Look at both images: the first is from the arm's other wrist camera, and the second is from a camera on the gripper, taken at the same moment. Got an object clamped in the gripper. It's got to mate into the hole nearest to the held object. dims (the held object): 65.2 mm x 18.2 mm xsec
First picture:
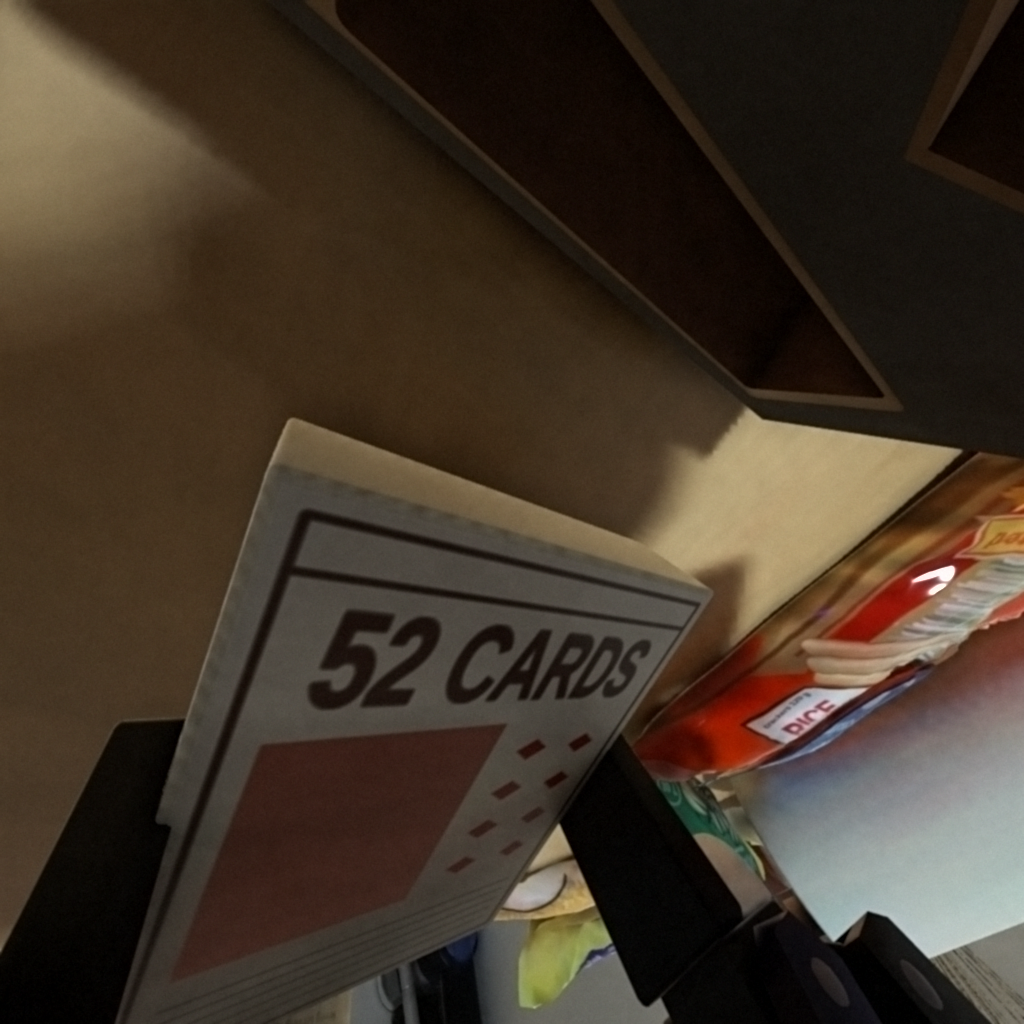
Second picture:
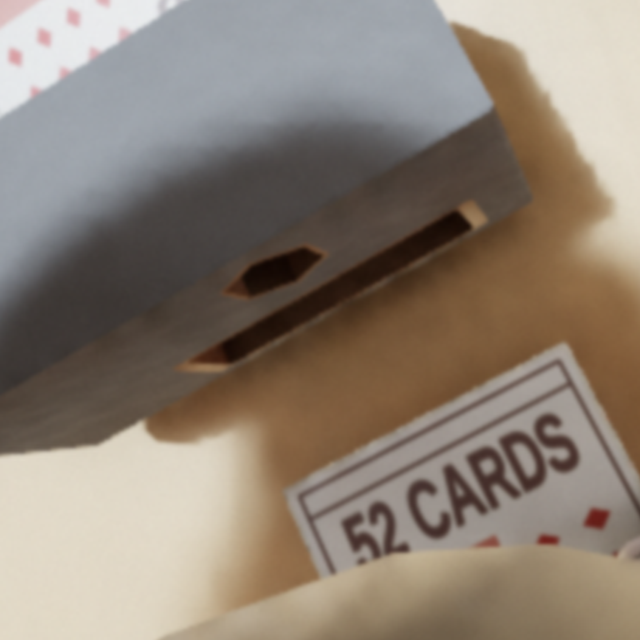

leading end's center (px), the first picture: [549, 522]
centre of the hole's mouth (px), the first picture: [666, 247]
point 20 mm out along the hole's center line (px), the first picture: [576, 426]
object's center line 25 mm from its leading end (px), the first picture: [475, 663]
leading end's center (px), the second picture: [428, 415]
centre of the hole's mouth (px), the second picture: [334, 293]
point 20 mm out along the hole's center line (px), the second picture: [374, 375]
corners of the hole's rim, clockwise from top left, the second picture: [186, 362], [457, 208], [474, 228], [230, 365]
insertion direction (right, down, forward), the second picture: [-0.45, -0.87, 0.21]
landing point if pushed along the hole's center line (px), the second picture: [363, 283]
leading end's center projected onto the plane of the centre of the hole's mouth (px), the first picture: [671, 287]

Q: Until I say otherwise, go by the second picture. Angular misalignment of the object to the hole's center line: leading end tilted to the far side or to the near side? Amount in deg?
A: 1° to the near side

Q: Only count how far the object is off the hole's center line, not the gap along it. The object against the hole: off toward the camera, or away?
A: away

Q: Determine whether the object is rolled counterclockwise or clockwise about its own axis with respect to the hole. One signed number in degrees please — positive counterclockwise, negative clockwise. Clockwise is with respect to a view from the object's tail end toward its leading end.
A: -6

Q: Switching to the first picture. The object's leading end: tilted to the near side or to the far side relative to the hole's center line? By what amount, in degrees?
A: 1° to the near side

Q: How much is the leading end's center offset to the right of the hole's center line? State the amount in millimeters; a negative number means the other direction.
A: 2.5

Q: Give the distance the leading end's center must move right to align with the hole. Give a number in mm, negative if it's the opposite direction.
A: -2.5
